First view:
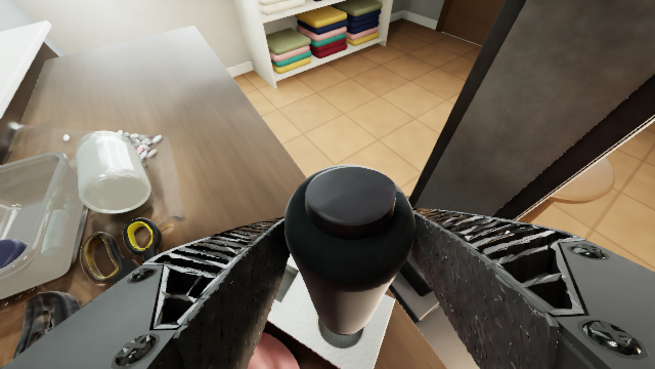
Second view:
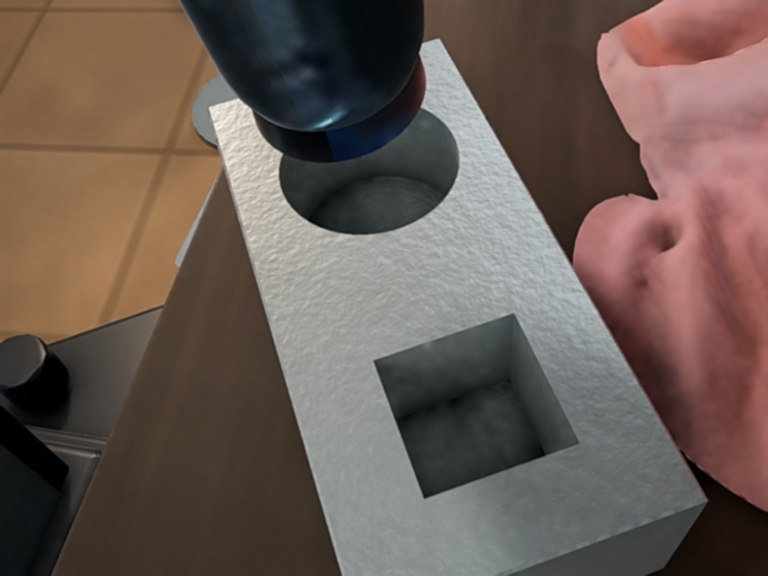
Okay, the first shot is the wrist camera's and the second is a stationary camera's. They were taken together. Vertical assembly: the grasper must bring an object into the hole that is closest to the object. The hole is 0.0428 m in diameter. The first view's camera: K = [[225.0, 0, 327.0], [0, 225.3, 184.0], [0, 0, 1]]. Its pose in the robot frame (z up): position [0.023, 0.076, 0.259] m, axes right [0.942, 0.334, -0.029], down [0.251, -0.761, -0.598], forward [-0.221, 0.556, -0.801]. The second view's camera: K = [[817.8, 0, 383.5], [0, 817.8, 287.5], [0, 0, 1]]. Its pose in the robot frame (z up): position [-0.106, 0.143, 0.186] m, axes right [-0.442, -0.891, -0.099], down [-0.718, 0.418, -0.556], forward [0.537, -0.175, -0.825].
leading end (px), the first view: [343, 306]
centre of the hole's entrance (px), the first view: [341, 316]
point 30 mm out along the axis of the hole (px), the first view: [342, 311]
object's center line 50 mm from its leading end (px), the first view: [344, 282]
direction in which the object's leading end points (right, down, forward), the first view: [0.04, 0.69, 0.73]
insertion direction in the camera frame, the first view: [0.03, 0.60, 0.80]
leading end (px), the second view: [339, 94]
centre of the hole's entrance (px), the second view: [368, 162]
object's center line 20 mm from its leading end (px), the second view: [316, 23]
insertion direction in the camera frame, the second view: [0.10, 0.56, 0.83]
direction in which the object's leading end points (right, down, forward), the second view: [0.17, 0.47, 0.86]
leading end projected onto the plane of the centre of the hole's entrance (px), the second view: [353, 170]
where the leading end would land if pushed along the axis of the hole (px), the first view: [342, 311]
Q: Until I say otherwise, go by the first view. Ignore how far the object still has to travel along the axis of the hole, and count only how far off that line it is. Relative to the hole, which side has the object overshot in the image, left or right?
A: Right
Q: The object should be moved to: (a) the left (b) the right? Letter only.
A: a
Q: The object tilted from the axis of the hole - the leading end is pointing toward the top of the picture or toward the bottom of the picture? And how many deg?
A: down, 7 deg
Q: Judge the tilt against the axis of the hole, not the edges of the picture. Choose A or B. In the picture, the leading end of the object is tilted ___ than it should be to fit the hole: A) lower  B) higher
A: A
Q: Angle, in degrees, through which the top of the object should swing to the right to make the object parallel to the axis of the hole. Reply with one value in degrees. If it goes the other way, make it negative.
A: 1
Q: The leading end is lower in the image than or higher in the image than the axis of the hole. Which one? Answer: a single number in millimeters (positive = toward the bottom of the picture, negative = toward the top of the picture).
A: -3.8
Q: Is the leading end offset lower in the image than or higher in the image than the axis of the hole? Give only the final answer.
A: higher
